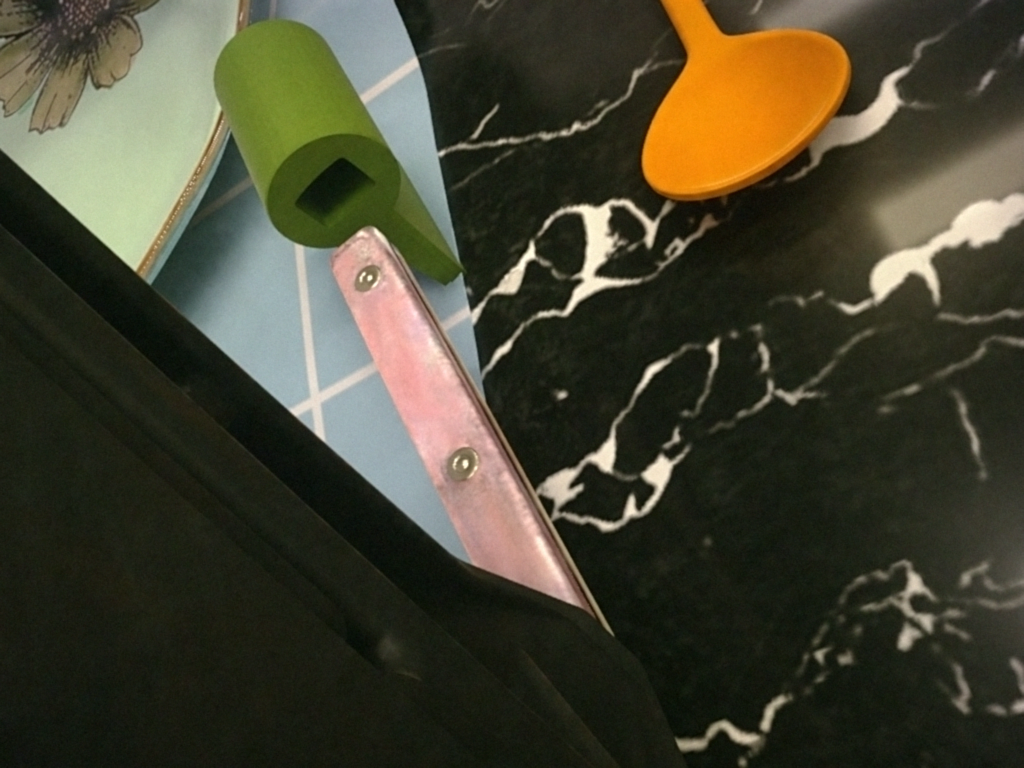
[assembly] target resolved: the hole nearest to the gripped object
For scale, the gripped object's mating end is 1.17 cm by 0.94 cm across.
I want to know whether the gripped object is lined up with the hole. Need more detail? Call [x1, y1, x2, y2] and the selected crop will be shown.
[160, 100, 470, 410]
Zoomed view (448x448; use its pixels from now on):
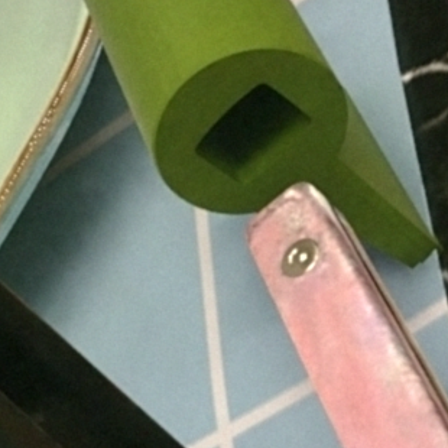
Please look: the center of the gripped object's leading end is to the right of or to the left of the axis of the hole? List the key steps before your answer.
Leading end at (289, 216), hole at (253, 135)
Gap along the axis ≈ 18.2 mm
Pushed straight in, it lands at (248, 135)
Its miss has a component of 4.7 px to the left
Scale that way ≈ 7.25 px/mm
Offset = 4.7 / 7.25 = 0.6 mm
Answer: left
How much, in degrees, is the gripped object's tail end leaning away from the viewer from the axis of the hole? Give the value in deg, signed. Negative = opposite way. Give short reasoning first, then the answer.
Leading end at (289, 216)
30 mm back along its center line: (368, 368)
If it were straight, that would be at (367, 370)
The difference has a component of 1.1 px toward the viewer
At about 5.58 px/mm, that's 1.1 / 5.58 = 0.2 mm
Its tail end leans asin(0.2 / 30) = 0° that way
Answer: 0
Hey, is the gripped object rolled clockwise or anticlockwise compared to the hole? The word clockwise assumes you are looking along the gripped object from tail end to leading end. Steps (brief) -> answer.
Across its leading end, its midline runs from (258, 241) to (320, 190)
Matched to the hole, that would run from (261, 243) to (317, 188)
So it's rolled about 6° clockwise
Answer: clockwise
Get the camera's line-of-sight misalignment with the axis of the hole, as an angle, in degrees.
39°
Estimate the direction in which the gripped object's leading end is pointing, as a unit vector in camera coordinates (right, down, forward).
[-0.40, -0.68, 0.61]
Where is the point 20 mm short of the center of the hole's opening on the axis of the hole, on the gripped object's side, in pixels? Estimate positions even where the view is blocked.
(298, 223)
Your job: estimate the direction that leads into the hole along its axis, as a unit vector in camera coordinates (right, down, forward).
[-0.40, -0.69, 0.61]
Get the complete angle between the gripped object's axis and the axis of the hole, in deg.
1°
